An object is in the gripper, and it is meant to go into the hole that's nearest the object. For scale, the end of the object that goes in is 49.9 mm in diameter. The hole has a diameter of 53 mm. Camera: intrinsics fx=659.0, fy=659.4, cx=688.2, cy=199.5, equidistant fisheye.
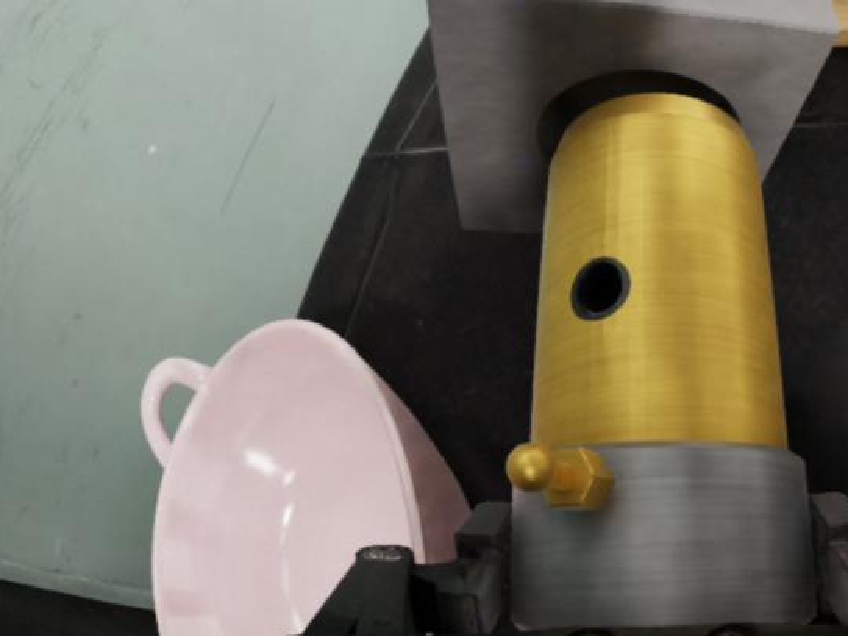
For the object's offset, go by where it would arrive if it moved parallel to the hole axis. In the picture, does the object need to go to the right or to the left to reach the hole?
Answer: It needs to go to the left.
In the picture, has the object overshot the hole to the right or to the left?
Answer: It has overshot to the right.
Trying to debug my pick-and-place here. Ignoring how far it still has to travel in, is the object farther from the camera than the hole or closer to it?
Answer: Closer
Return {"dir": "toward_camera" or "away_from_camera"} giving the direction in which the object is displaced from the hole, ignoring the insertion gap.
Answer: {"dir": "toward_camera"}
